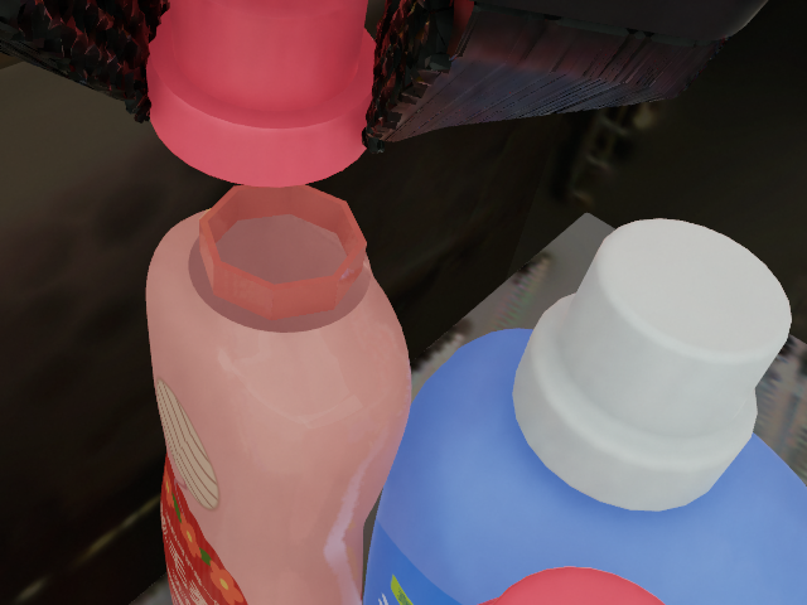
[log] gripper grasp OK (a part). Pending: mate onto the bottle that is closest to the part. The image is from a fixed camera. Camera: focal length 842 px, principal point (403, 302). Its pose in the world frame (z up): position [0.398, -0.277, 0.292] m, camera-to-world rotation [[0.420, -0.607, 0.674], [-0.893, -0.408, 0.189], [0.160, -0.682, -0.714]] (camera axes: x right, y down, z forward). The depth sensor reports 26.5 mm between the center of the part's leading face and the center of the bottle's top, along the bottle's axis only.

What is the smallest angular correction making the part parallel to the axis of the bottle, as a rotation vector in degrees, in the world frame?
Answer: [-3, 6, 0]

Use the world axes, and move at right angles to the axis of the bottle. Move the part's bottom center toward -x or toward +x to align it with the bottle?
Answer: +x

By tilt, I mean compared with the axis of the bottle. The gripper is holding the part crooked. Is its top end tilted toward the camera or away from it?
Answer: toward

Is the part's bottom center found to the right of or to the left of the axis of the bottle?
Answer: Left

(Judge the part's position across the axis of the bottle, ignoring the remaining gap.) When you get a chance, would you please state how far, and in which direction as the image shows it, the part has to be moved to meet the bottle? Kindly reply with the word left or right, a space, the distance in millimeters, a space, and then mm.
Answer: right 4.5 mm

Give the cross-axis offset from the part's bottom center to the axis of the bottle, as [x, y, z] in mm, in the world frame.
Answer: [1.8, -4.2, 0.0]
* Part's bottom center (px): (265, 105)
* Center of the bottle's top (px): (283, 231)
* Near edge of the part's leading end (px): (258, 186)
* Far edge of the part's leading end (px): (270, 35)
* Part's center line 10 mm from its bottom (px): (267, 54)
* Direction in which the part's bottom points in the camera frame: [-0.17, 0.59, 0.79]
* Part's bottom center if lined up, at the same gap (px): (293, 109)
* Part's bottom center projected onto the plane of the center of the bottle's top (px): (258, 227)
